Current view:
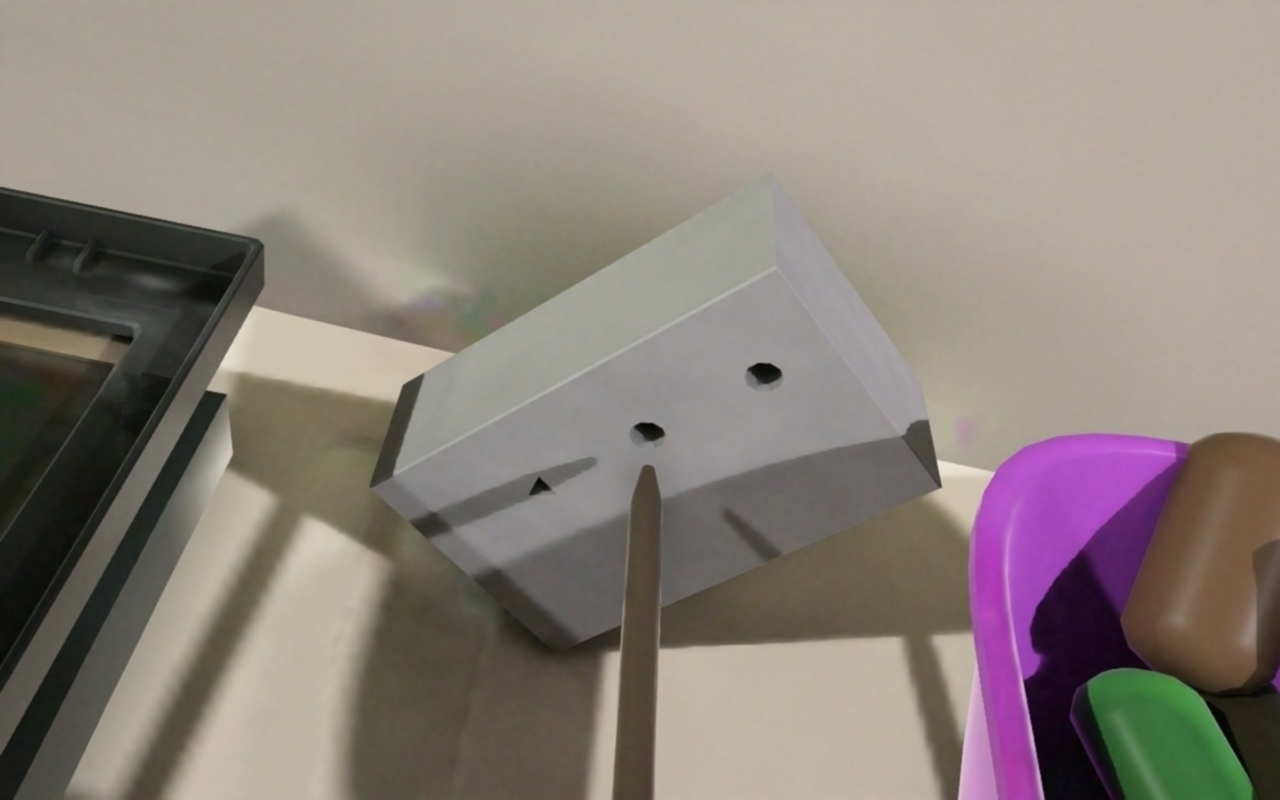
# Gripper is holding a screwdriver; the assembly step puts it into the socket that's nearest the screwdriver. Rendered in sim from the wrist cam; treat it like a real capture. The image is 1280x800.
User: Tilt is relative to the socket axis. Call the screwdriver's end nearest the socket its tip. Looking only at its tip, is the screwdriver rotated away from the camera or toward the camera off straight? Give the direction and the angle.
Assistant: Away from the camera, 4°
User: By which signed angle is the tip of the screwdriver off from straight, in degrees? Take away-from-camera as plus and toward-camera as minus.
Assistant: +4°
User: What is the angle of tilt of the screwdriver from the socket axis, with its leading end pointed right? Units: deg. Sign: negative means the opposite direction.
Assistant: -1
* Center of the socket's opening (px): (647, 435)
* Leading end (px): (647, 470)
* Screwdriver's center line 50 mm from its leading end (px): (638, 701)
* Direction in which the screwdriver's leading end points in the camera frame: [0.03, -0.58, 0.82]
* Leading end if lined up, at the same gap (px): (644, 470)
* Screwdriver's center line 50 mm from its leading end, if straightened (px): (629, 718)
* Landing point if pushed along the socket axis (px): (650, 435)
